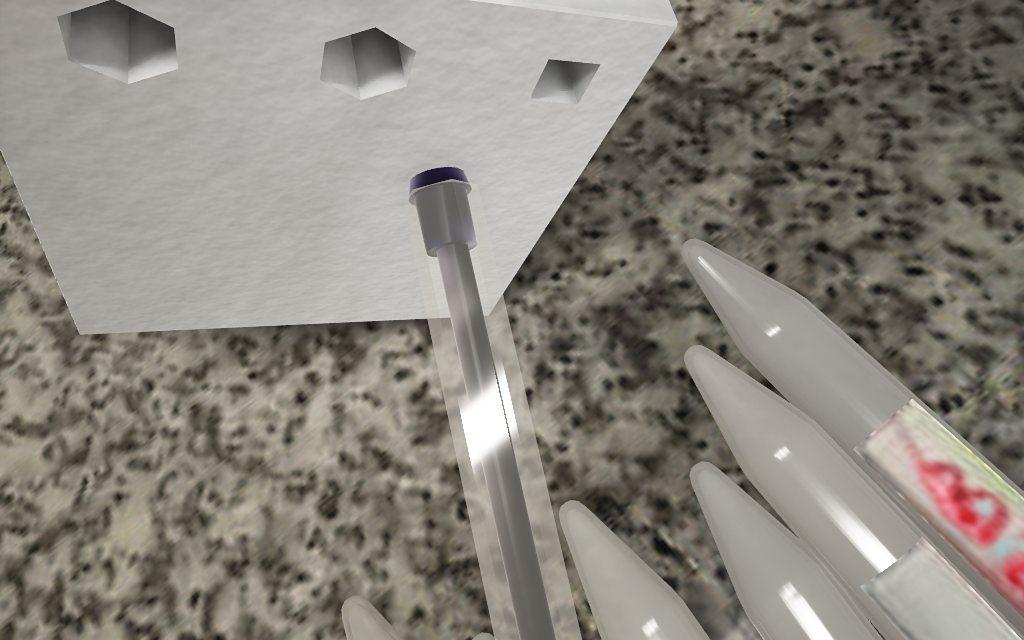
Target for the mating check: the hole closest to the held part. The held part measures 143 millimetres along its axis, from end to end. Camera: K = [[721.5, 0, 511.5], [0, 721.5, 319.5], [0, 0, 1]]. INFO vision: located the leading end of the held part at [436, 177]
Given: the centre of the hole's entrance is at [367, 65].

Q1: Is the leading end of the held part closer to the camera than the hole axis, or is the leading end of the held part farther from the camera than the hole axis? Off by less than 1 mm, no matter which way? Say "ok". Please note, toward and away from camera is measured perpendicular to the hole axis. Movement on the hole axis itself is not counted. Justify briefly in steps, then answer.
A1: Leading end at [436, 177], hole at [367, 65]
Gap along the axis ≈ 17.2 mm
Pushed straight in, it lands at [412, 54]
Its miss has a component of 4.3 px closer to the camera
Scale that way ≈ 6.51 px/mm
Offset = 4.3 / 6.51 = 0.7 mm
So: ok

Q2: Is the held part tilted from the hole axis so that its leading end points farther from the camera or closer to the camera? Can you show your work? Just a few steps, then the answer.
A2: If it were straight, the held part would be seen about 55° from end-on
It's seen about 69° from end-on
Its rear end leans 69 - 55 = 14° farther from the camera, so its leading end points closer to the camera
So: closer

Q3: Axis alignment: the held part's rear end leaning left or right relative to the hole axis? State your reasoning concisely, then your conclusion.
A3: Leading end at [436, 177]
30 mm back along its center line: [498, 459]
If it were straight, that would be at [491, 452]
The difference has a component of 9.0 px right
At about 10.65 px/mm, that's 9.0 / 10.65 = 0.8 mm
Its rear end leans asin(0.8 / 30) = 2° that way, so its leading end points left
So: right

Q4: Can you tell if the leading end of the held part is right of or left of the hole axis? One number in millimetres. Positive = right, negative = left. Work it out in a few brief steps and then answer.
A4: Leading end at [436, 177], hole at [367, 65]
Gap along the axis ≈ 17.2 mm
Pushed straight in, it lands at [412, 54]
Its miss has a component of 45.6 px right
Scale that way ≈ 8.75 px/mm
Offset = 45.6 / 8.75 = 5.2 mm
So: 5.2
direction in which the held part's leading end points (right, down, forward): [-0.22, -0.96, 0.16]
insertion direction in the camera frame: [-0.20, -0.90, 0.39]
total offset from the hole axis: 5.3 mm
